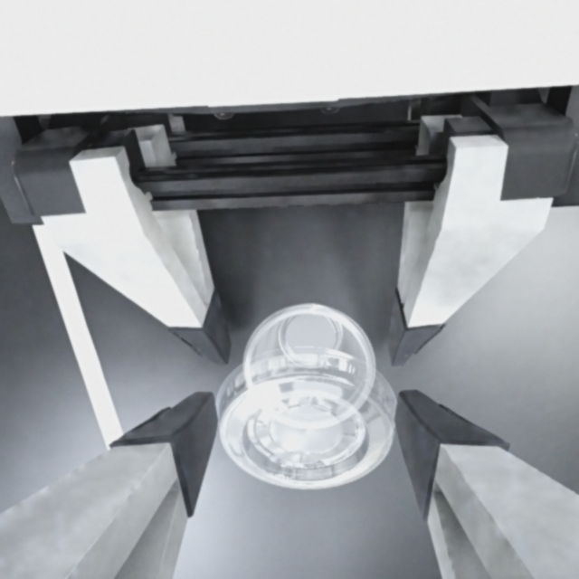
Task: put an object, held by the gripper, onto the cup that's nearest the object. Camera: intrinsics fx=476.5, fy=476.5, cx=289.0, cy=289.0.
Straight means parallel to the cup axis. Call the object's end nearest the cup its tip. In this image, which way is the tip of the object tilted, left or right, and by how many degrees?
Left, 2 degrees
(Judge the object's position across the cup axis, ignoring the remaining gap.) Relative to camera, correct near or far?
Far
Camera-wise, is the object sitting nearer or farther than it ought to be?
nearer
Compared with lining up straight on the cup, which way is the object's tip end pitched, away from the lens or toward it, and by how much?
Toward the lens, 21°
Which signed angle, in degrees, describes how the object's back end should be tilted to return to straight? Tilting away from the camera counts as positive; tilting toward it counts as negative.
-21°
